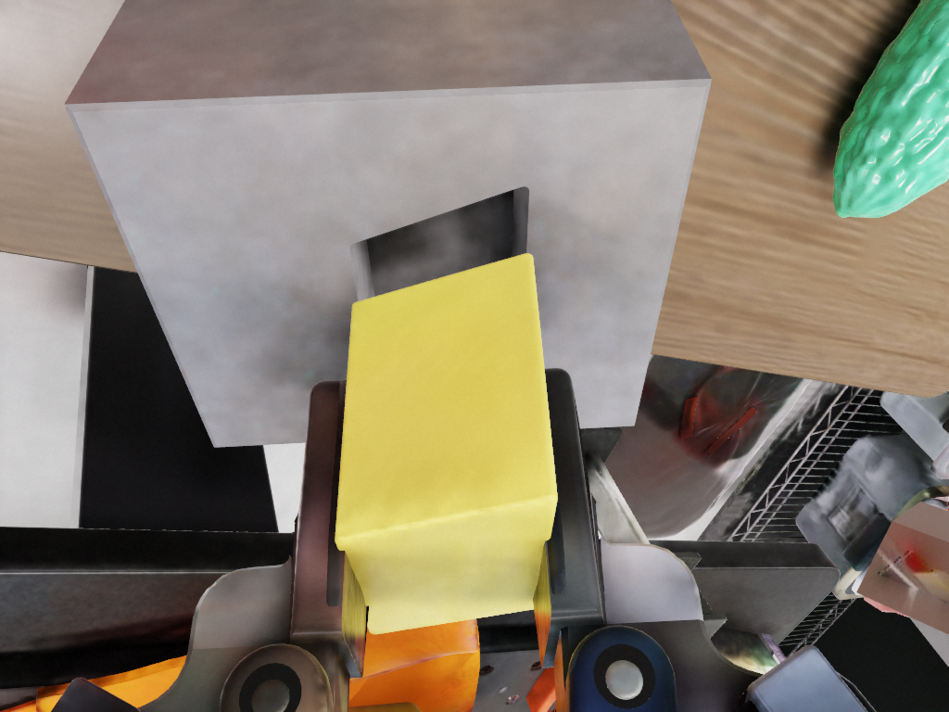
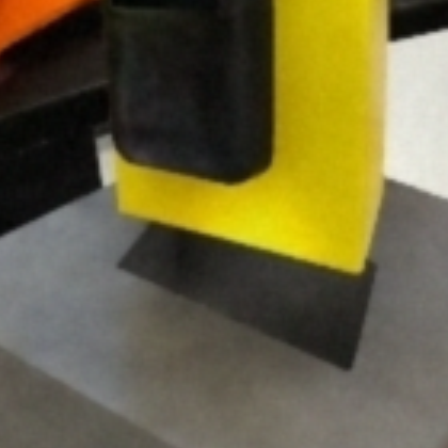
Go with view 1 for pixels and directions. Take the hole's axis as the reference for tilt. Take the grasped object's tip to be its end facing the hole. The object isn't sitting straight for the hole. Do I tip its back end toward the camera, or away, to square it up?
Toward
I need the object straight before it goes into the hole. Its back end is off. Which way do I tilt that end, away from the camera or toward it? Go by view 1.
Toward the camera.
